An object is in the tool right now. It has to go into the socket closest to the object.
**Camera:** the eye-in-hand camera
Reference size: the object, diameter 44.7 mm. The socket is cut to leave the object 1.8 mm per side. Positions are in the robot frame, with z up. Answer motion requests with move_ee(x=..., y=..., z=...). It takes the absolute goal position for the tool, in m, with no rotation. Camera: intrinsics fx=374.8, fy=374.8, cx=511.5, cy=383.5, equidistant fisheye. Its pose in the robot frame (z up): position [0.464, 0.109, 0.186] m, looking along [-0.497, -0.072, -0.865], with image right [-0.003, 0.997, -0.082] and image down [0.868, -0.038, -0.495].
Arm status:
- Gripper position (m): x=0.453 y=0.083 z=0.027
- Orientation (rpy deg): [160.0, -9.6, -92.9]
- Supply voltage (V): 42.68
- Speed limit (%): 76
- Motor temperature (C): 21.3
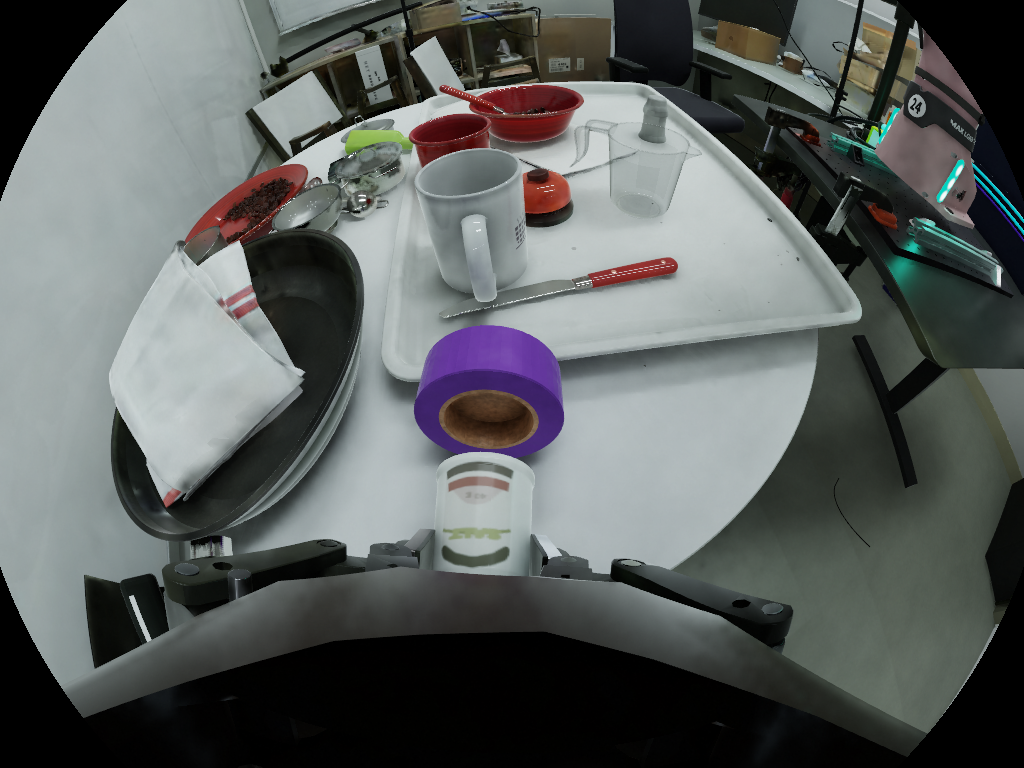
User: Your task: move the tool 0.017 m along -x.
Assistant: move_ee(x=0.436, y=0.083, z=0.027)
